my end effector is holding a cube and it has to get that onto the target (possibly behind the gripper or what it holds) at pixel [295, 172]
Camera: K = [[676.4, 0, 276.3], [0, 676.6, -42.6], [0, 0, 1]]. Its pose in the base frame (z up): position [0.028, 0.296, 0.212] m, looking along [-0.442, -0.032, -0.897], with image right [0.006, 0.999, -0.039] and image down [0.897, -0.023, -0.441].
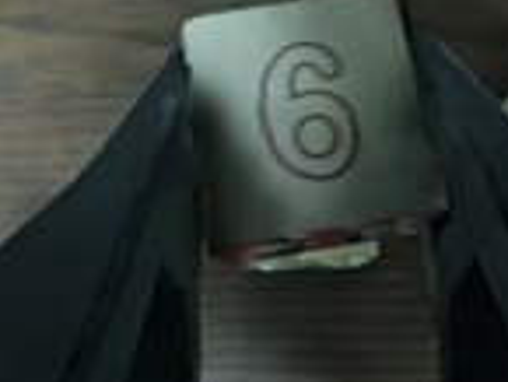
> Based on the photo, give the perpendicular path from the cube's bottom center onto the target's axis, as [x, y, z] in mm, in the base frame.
[-0.3, -2.3, 0.0]
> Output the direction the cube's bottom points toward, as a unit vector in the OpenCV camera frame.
[0.04, 0.46, 0.89]
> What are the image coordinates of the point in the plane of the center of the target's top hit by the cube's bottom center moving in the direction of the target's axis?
(306, 173)
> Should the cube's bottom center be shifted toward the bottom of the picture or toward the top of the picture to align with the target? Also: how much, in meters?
Up, 0.0003 m
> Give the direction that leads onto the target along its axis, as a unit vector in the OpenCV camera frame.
[0.04, 0.44, 0.90]
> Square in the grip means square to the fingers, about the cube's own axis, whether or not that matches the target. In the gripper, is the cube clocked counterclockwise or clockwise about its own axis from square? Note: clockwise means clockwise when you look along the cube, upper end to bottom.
Counterclockwise
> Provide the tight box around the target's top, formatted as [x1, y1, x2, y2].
[217, 93, 376, 259]
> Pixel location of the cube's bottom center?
(306, 154)
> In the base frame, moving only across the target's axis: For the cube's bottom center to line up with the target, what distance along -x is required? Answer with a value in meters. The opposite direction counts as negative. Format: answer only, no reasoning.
+0.0003
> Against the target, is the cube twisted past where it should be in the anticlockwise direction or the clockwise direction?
anticlockwise
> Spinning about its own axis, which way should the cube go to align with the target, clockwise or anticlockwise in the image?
It should go clockwise.
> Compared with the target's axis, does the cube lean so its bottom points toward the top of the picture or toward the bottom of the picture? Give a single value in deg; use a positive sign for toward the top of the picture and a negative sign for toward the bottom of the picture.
-1
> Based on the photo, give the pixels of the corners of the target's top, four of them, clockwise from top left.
(222, 95), (365, 93), (376, 257), (217, 259)
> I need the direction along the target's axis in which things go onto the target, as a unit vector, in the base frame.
[0.00, 0.00, -1.00]
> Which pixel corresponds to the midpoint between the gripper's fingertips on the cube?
(303, 74)
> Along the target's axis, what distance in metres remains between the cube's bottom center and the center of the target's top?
Hard to tell when looking along the axis: roughly 0.0160 to 0.0310 m. A side view would settle it.
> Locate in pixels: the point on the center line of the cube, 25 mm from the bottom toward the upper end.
(306, 116)
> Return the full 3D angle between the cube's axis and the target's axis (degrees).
1°
